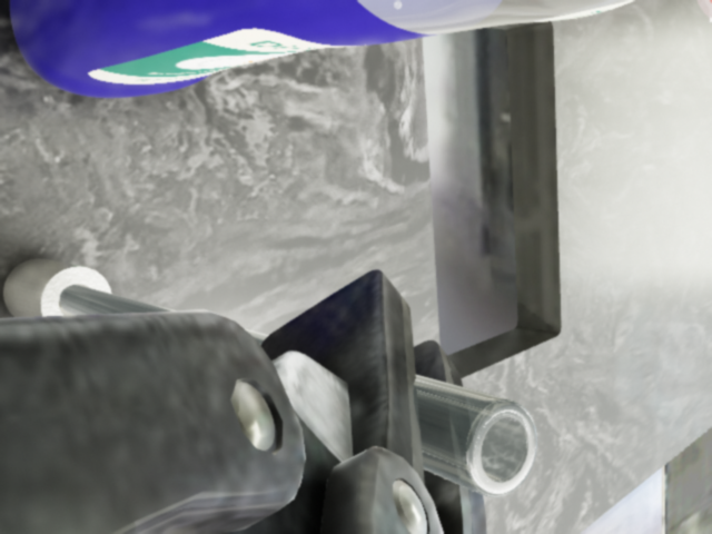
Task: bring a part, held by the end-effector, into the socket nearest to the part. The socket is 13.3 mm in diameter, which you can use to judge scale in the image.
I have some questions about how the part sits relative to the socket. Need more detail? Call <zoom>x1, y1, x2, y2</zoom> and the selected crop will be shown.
<zoom>20, 230, 140, 350</zoom>
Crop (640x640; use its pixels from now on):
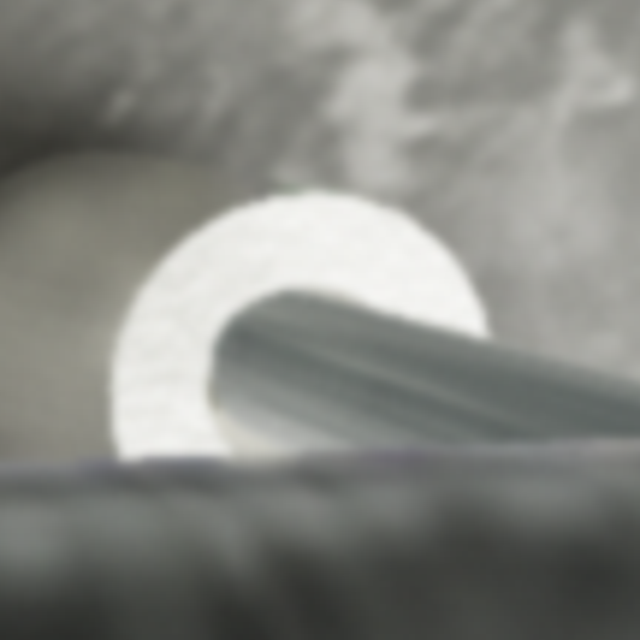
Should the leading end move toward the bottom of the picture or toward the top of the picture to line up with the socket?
Down
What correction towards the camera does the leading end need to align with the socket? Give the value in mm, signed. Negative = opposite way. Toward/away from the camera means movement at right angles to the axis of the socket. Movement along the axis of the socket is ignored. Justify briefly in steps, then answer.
Leading end at x=292, y=366, socket at x=308, y=384
Gap along the axis ≈ 4.5 mm
Pushed straight in, it lands at x=265, y=359
Its miss has a component of 48.2 px nearer to the camera
Scale that way ≈ 14.66 px/mm
Offset = 48.2 / 14.66 = 3.3 mm
Final answer: -3.3
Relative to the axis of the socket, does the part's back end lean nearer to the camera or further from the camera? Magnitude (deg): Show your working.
If it were straight, the part would be seen about 23° from end-on
It's seen about 12° from end-on
Its back end leans 23 - 12 = 11° nearer to the camera, so its leading end points further from the camera
Final answer: Nearer, 11°
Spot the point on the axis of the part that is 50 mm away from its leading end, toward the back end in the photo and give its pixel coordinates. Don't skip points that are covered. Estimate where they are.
x=483, y=433
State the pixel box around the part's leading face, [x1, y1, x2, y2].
[210, 289, 373, 443]
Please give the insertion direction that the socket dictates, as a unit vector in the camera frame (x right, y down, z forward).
[-0.68, -0.08, 0.73]
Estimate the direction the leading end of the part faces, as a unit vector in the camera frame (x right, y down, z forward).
[-0.54, -0.04, 0.84]
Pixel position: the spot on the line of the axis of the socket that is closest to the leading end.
x=335, y=392
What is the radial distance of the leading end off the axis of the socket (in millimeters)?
3.4 mm
